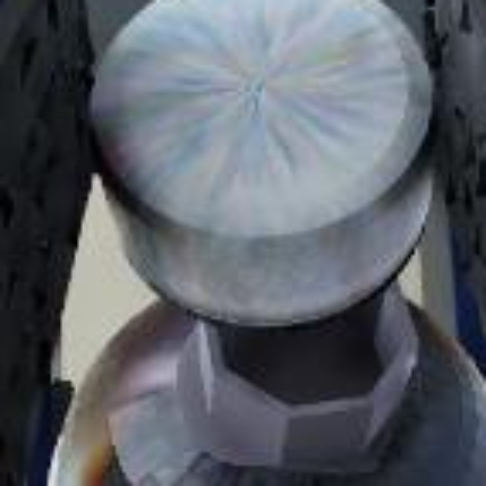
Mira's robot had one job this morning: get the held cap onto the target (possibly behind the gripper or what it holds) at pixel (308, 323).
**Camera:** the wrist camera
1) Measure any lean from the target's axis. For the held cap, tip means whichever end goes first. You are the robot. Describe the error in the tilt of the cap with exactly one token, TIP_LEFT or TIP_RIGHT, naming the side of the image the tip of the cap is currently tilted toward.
TIP_RIGHT

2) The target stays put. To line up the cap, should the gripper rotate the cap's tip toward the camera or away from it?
Rotate the tip 7° toward the camera.

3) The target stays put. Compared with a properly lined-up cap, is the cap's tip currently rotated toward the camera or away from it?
The tip is rotated 7° away from the camera.

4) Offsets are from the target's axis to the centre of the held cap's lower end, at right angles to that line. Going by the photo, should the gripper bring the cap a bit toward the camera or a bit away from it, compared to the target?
A bit away from the camera, 1.5 mm.

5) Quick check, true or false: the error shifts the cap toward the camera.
True

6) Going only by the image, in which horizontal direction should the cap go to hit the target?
Rightward
